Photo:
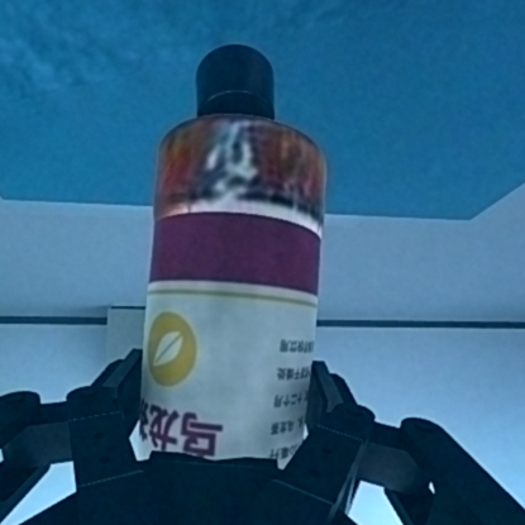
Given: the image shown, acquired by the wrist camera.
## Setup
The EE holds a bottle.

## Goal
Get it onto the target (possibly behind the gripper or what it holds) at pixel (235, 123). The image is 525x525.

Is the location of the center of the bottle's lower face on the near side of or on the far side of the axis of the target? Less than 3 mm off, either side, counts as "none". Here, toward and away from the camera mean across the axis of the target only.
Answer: none
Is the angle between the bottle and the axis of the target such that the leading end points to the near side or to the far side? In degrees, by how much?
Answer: near side, 13°
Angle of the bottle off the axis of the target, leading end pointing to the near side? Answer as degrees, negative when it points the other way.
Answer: 13
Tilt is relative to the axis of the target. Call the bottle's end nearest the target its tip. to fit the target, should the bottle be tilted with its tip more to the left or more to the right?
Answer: left
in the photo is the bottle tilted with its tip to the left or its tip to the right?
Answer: right
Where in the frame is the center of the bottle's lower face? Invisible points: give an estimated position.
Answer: (242, 155)
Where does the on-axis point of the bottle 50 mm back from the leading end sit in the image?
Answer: (232, 287)
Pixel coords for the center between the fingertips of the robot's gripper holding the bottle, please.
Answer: (227, 376)
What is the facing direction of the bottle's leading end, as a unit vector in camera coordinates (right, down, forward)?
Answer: [0.08, -0.99, -0.06]
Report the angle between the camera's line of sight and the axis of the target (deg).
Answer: 49°
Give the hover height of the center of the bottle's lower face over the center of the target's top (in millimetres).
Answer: 14.0 mm
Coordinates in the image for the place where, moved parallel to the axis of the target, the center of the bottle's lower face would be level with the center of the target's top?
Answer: (241, 123)
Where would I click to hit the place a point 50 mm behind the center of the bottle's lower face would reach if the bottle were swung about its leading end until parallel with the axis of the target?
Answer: (245, 280)
